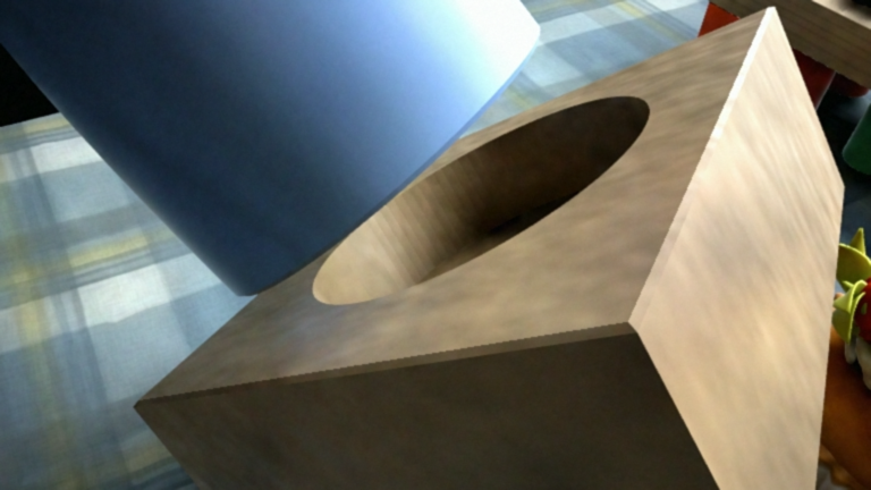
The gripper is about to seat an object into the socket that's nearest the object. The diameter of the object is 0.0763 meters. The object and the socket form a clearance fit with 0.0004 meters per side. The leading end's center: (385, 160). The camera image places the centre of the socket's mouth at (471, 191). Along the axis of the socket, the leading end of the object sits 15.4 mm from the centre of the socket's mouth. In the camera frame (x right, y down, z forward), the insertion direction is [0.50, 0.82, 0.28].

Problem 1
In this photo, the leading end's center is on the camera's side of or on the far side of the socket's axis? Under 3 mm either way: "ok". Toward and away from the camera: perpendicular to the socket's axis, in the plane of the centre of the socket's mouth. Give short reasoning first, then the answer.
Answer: Leading end at (385, 160), socket at (471, 191)
Gap along the axis ≈ 15.4 mm
Pushed straight in, it lands at (424, 225)
Its miss has a component of 5.5 px towards the camera
Scale that way ≈ 1.2 px/mm
Offset = 5.5 / 1.2 = 4.6 mm
Answer: Camera's side
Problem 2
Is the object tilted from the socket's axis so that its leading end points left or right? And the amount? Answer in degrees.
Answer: 10 degrees right
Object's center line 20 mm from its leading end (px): (315, 80)
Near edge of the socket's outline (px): (510, 239)
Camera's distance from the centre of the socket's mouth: 14.3 cm
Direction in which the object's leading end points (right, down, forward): [0.64, 0.72, 0.27]
